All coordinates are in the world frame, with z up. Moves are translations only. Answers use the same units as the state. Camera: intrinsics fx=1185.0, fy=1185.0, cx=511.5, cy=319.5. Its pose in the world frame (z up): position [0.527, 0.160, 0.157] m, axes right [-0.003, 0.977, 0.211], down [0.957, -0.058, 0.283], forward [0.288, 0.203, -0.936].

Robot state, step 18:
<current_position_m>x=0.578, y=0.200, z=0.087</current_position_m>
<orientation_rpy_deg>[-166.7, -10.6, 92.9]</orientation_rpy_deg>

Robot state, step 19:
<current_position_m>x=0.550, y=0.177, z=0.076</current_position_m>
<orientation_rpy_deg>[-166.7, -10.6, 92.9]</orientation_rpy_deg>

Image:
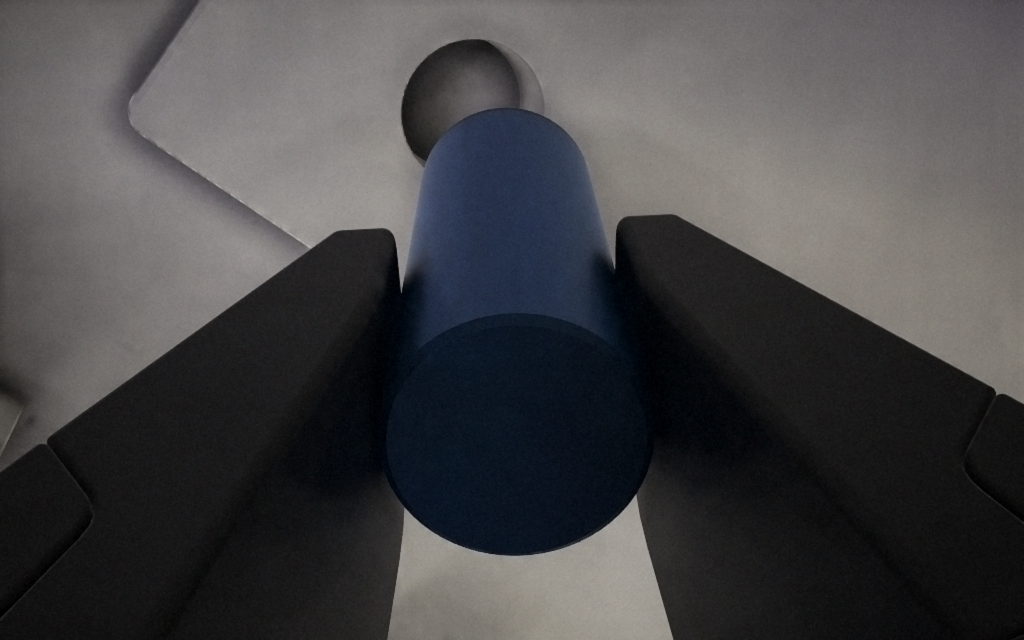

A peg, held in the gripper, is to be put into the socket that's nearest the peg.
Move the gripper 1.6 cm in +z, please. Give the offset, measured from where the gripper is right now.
x=0.000, y=0.000, z=0.016
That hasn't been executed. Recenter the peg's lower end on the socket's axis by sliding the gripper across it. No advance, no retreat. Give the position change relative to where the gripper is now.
x=-0.004, y=0.002, z=0.000
